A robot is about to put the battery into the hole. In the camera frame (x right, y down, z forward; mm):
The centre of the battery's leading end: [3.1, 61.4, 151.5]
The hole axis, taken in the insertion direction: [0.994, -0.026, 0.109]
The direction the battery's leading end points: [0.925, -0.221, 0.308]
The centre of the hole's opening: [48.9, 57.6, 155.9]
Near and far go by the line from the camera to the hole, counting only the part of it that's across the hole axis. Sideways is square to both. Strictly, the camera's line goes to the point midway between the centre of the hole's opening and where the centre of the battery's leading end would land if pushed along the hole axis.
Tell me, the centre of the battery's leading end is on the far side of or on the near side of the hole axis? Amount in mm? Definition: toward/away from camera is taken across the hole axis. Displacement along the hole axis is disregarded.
Far side, 1.6 mm

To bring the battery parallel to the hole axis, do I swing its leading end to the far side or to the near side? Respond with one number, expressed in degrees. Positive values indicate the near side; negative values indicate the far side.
7

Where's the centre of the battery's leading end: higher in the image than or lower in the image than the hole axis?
Lower

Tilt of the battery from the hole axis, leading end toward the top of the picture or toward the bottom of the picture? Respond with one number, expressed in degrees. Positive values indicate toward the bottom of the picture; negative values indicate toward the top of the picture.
-15
